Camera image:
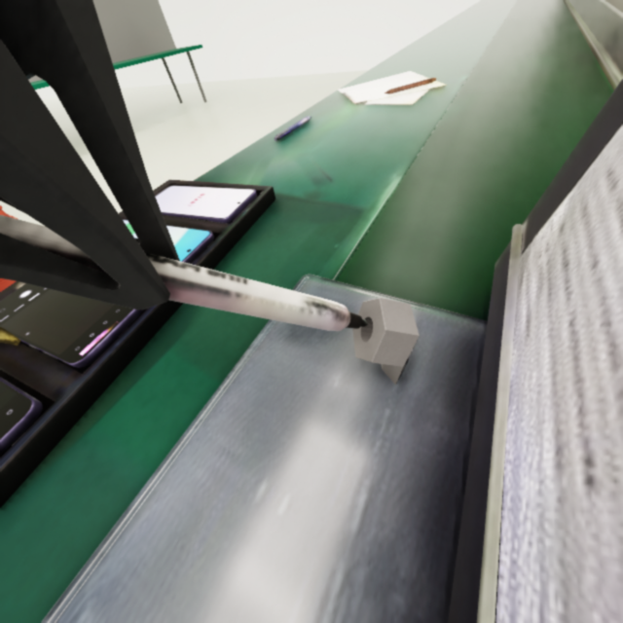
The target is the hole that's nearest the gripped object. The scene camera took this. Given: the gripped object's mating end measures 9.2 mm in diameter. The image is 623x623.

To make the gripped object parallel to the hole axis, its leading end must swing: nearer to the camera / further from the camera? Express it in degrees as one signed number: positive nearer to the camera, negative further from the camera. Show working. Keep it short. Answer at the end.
If it were straight, the gripped object would be seen about 64° from end-on
It's seen about 51° from end-on
Its back end leans 64 - 51 = 13° nearer to the camera, so its leading end points further from the camera
So: 13

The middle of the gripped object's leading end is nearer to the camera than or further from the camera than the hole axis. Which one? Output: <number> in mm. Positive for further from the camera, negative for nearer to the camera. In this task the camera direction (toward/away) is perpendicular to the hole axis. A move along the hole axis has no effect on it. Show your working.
Leading end at (366, 324), hole at (366, 329)
Gap along the axis ≈ 0.6 mm
Pushed straight in, it lands at (367, 324)
Its miss has a component of 0.1 px nearer to the camera
Scale that way ≈ 0.77 px/mm
Offset = 0.1 / 0.77 = 0.1 mm
So: -0.1

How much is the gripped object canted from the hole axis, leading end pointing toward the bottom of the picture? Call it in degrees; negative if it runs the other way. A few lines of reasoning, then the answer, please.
Leading end at (366, 324)
50 mm back along its center line: (289, 306)
If it were straight, that would be at (283, 309)
The difference has a component of 3.5 px toward the top of the picture
At about 1.91 px/mm, that's 3.5 / 1.91 = 1.8 mm
Its back end leans asin(1.8 / 50) = 2° that way, so its leading end points toward the bottom of the picture
So: 2

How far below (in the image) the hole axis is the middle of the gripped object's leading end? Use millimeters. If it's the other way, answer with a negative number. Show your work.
Leading end at (366, 324), hole at (366, 329)
Gap along the axis ≈ 0.6 mm
Pushed straight in, it lands at (367, 324)
Its miss has a component of 5.3 px toward the top of the picture
Scale that way ≈ 1.69 px/mm
Offset = 5.3 / 1.69 = 3.1 mm
So: -3.1

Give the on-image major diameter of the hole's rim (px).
25

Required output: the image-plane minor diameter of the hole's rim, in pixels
12

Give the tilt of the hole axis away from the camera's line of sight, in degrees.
64

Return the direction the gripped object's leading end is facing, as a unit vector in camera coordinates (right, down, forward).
[0.88, 0.20, 0.44]
